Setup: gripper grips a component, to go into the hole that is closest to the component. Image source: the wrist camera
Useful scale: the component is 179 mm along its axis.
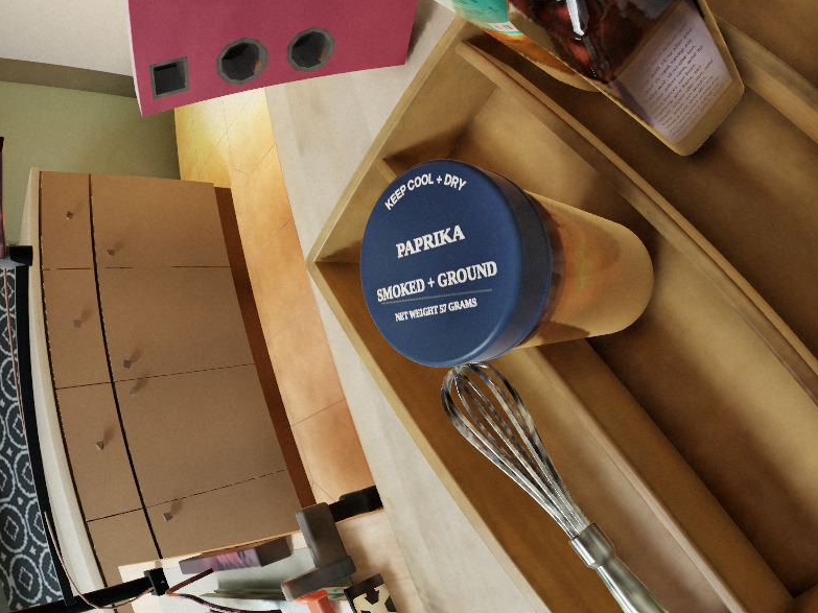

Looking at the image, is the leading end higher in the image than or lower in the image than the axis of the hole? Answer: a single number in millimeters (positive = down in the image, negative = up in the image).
-2.5

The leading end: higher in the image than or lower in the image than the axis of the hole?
higher

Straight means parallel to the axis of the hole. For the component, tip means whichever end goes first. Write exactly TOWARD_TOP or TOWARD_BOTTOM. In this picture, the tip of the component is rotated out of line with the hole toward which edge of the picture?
TOWARD_BOTTOM

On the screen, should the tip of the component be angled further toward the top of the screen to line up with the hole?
Yes
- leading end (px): (455, 367)
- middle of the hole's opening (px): (242, 61)
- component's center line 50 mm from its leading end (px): (569, 515)
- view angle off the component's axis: 68.1 deg
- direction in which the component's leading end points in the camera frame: [-0.57, -0.70, 0.42]
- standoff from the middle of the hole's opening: 190.5 mm
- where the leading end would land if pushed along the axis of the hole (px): (241, 57)
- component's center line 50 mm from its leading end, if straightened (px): (567, 517)
